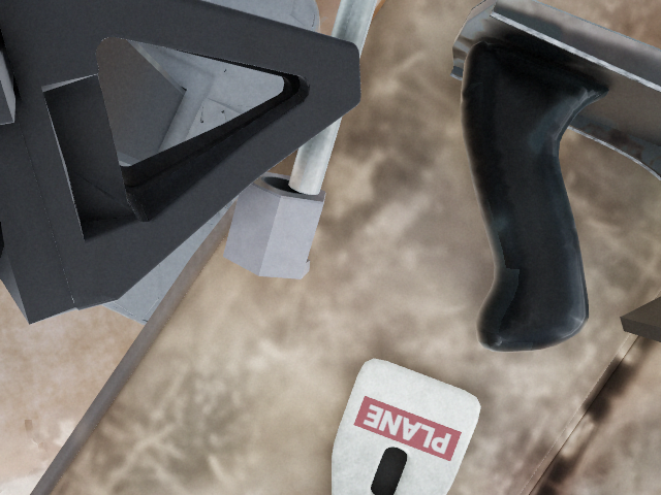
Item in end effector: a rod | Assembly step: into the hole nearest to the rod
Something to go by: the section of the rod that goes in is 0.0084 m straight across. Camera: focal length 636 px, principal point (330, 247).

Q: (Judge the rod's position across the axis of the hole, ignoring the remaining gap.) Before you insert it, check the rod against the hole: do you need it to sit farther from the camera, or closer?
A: Farther

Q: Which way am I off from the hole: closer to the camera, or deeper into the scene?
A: Closer to the camera.

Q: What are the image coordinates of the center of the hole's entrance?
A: (286, 185)

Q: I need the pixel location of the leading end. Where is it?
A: (303, 191)

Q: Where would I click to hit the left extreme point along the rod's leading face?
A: (287, 186)

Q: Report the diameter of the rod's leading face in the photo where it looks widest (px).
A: 32 px

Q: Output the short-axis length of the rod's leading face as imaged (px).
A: 8 px

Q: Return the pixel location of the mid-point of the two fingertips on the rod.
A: (350, 75)

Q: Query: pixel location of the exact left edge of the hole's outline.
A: (263, 178)

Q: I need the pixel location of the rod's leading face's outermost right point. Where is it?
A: (318, 195)

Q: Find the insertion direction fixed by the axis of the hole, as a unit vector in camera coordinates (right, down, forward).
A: [-0.28, 0.91, 0.30]

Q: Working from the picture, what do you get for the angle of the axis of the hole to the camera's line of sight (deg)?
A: 77°

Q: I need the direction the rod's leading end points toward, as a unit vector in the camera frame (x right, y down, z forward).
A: [-0.29, 0.90, 0.32]

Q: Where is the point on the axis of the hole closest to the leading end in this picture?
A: (287, 180)

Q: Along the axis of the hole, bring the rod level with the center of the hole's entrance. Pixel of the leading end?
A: (301, 196)

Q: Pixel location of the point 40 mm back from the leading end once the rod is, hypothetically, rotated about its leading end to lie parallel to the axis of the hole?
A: (347, 37)
